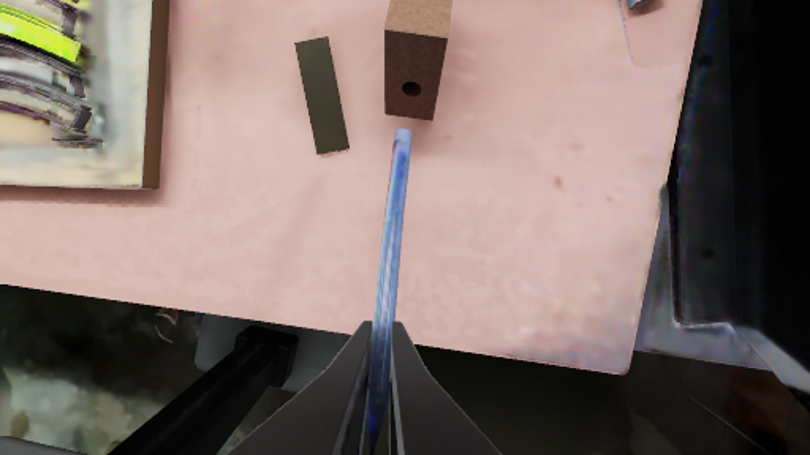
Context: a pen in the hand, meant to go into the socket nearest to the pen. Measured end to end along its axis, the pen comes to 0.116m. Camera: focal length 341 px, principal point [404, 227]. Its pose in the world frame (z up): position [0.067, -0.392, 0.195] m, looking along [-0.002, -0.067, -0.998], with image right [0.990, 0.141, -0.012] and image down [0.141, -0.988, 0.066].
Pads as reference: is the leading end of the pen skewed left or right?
Right
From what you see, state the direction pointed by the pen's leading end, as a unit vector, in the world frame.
[-0.05, 0.92, -0.40]
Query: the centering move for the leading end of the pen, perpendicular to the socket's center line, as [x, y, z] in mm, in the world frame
[0.6, 1.4, 2.7]
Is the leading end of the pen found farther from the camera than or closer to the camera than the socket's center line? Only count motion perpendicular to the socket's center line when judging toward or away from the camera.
Farther
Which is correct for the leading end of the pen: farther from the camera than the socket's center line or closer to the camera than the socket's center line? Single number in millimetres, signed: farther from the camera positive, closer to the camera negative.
+3.1
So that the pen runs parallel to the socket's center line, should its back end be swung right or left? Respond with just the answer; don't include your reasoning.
Left
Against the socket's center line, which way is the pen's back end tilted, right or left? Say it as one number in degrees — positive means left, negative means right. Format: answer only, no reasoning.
-3
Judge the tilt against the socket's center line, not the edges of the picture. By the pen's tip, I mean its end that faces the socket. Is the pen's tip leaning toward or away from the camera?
It's leaning toward the camera.
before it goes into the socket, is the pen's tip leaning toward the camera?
yes
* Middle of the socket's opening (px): [411, 89]
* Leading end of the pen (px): [403, 134]
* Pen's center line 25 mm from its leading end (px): [398, 187]
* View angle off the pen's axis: 55°
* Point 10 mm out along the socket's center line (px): [408, 106]
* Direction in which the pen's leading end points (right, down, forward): [0.08, -0.94, 0.34]
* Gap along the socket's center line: 22.4 mm
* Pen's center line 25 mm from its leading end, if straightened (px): [394, 185]
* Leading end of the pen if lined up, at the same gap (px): [405, 129]
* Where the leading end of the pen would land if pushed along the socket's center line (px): [409, 94]
